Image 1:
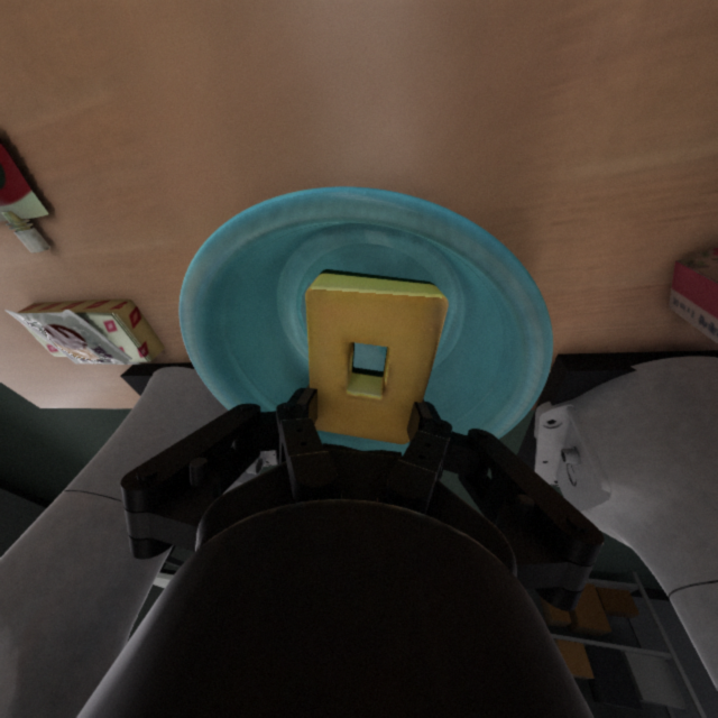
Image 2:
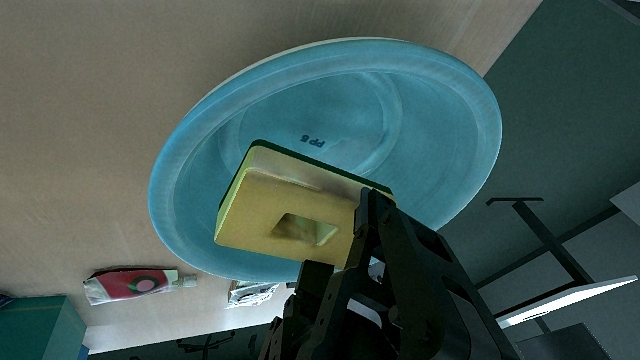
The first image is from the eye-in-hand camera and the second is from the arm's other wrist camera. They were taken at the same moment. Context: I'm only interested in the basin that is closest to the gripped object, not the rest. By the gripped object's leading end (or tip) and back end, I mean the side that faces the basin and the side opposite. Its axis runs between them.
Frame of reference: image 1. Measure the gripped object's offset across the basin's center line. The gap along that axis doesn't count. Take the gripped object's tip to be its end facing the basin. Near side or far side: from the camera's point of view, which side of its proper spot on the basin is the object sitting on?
Near side

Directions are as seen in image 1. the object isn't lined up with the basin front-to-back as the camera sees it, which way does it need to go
back, away from the camera

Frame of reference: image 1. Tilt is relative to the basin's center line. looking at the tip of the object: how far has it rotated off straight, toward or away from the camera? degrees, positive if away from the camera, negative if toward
+8°

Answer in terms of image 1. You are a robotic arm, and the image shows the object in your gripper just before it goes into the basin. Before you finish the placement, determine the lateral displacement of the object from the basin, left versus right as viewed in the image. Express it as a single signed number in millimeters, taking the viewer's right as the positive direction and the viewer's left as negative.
+7.4 mm

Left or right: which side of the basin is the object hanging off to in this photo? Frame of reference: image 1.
right

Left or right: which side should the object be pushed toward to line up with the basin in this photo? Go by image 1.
left
